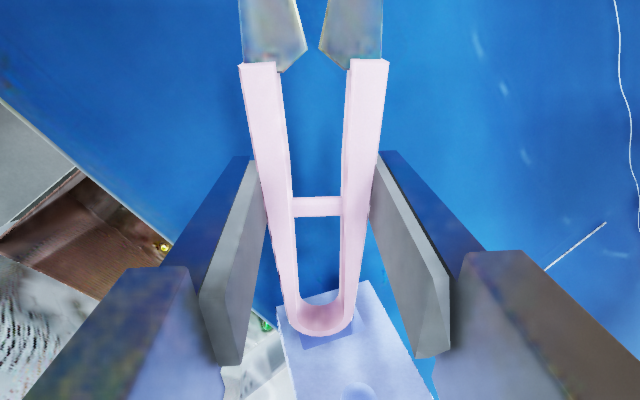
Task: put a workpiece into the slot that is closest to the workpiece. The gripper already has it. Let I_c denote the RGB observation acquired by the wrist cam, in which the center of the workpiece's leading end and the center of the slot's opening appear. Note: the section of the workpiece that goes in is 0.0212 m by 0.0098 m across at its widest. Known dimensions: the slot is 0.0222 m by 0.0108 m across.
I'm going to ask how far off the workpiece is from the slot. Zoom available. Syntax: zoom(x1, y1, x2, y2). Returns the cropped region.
zoom(150, 60, 490, 400)
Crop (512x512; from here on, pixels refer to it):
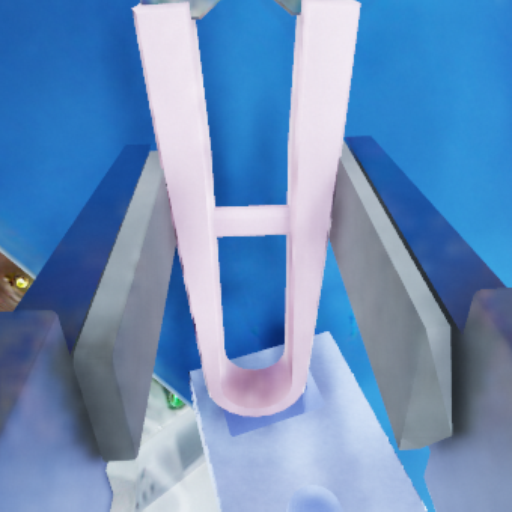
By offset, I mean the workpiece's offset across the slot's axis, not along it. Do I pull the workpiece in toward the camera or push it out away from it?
Push it out away from the camera, 4.0 mm.
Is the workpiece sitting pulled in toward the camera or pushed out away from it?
Pulled in toward the camera, 4.0 mm.
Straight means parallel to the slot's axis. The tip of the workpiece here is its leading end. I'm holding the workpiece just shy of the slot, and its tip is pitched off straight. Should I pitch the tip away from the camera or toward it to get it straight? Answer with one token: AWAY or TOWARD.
AWAY
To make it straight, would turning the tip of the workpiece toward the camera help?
No
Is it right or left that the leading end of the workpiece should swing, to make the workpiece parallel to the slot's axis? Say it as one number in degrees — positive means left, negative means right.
0
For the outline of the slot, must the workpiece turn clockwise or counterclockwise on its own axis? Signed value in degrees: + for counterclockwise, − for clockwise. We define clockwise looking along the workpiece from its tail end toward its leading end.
16
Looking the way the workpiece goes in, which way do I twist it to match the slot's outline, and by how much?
Counterclockwise, 16°
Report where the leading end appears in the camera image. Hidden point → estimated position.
(256, 397)
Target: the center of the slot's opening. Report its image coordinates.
(271, 399)
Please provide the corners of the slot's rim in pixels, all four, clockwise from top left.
(218, 393), (307, 365), (326, 406), (230, 437)
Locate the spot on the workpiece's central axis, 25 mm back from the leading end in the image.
(254, 307)
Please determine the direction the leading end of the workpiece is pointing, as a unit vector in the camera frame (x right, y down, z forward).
[0.02, 0.87, 0.50]
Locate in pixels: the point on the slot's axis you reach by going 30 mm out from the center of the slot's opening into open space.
(271, 314)
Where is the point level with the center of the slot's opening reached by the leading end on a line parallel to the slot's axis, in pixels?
(257, 416)
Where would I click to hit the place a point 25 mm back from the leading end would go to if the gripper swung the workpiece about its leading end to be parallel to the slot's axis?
(253, 322)
